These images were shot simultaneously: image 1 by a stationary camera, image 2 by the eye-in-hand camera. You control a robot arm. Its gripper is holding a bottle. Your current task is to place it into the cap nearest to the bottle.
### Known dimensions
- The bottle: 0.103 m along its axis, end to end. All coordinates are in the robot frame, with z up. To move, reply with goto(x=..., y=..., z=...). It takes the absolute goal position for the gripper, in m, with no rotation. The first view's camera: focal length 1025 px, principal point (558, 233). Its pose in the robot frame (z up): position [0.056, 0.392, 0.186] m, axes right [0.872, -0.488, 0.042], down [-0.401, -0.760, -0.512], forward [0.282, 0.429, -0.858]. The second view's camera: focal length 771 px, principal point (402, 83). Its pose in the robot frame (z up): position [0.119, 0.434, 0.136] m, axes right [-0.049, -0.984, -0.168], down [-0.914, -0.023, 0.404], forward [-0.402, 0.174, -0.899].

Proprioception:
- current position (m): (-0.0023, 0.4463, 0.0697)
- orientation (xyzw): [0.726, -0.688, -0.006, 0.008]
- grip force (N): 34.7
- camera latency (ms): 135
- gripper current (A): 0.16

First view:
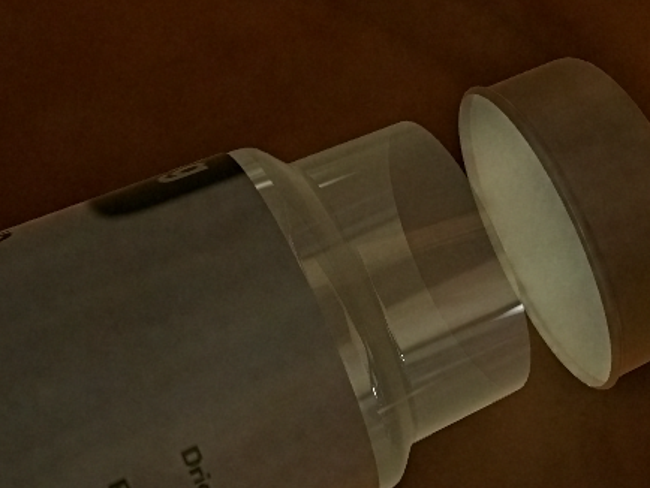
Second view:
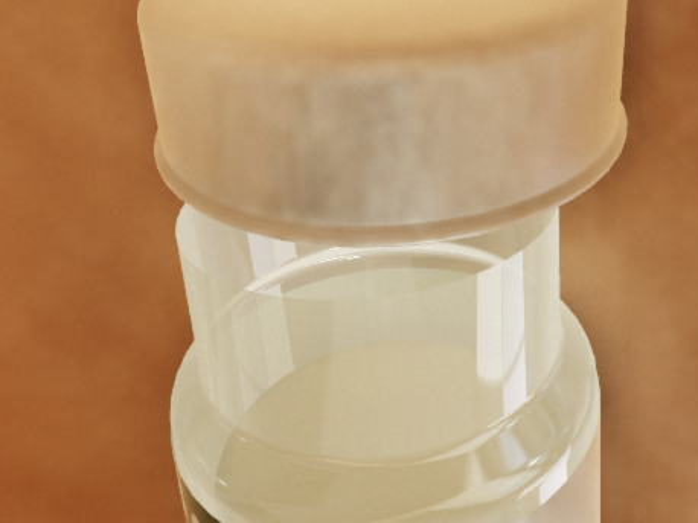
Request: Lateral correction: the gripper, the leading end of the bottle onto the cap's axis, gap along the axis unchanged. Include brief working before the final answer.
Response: Now at (-0.0023, 0.4463, 0.0697)
Move by (0.0000, -0.0030, 0.0011)
x: -0.0023 + 0.0000 = -0.0023
y: 0.4463 - 0.0030 = 0.4433
z: 0.0697 + 0.0011 = 0.0708
So: goto(x=-0.0023, y=0.4433, z=0.0708)

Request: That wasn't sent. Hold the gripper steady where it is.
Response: goto(x=-0.0023, y=0.4463, z=0.0697)

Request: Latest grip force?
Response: 34.7 N
